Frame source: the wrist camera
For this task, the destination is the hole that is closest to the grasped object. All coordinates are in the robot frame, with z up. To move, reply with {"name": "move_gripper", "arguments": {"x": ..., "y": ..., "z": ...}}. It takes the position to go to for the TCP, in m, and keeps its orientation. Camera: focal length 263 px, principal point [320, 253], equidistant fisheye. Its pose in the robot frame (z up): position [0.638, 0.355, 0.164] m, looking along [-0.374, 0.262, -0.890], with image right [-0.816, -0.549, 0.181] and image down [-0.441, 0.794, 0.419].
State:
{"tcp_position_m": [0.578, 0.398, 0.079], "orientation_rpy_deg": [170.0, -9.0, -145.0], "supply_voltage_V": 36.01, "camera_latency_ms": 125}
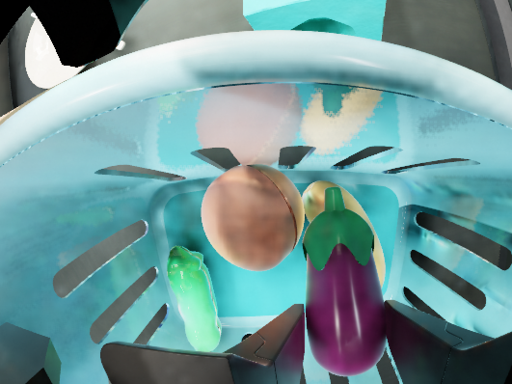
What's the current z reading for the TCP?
0.079 m
